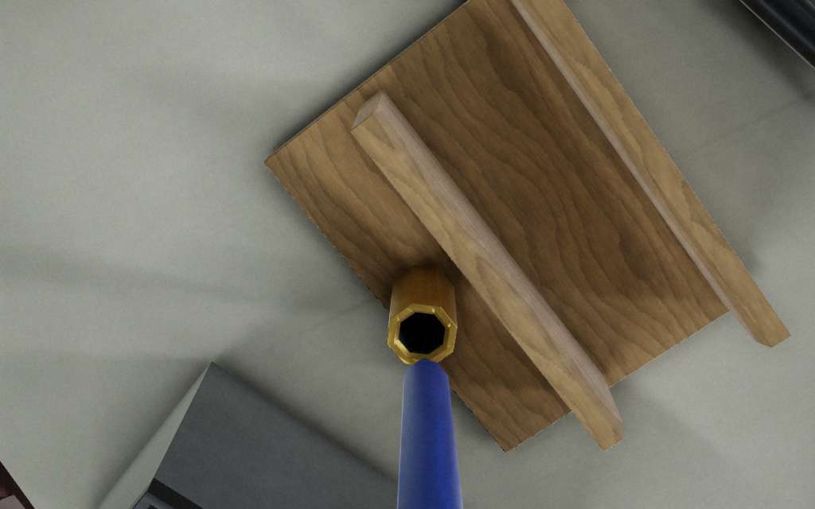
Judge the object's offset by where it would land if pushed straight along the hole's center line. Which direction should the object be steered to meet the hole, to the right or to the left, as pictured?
It should be steered to the left.
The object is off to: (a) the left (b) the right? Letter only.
b
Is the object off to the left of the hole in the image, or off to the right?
It's off to the right.
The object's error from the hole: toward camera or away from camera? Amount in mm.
Away from camera, 5.7 mm.
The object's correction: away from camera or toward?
Toward the camera.
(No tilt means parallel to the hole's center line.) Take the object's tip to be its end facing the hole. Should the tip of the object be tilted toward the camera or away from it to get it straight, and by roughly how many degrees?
Toward the camera, 10°
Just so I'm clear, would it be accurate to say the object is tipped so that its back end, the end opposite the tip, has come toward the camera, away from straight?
Yes
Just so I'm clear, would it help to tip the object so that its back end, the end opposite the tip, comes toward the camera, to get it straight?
No
